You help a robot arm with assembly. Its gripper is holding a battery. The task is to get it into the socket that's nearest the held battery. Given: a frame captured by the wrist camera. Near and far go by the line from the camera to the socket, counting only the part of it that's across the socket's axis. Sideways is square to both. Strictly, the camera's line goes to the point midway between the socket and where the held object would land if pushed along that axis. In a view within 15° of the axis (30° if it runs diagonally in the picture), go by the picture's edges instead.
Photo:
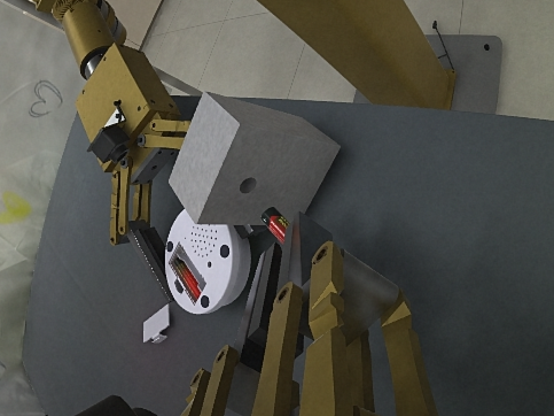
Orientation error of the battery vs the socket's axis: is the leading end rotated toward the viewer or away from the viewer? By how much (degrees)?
Toward, 12°
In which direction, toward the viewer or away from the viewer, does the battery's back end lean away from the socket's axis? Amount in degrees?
Away, 12°
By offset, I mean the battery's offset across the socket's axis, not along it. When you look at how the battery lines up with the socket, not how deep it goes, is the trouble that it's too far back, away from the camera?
Yes
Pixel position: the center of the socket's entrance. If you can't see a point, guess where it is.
(248, 185)
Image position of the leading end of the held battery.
(266, 212)
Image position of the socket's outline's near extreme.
(243, 180)
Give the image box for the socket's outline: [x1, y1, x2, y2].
[239, 177, 256, 193]
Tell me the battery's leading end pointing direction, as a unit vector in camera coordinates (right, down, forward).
[-0.63, -0.59, 0.50]
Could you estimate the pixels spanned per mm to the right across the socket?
1.7
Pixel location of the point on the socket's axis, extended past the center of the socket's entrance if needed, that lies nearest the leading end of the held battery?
(266, 206)
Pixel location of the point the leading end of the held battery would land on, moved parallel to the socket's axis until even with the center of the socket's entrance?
(248, 191)
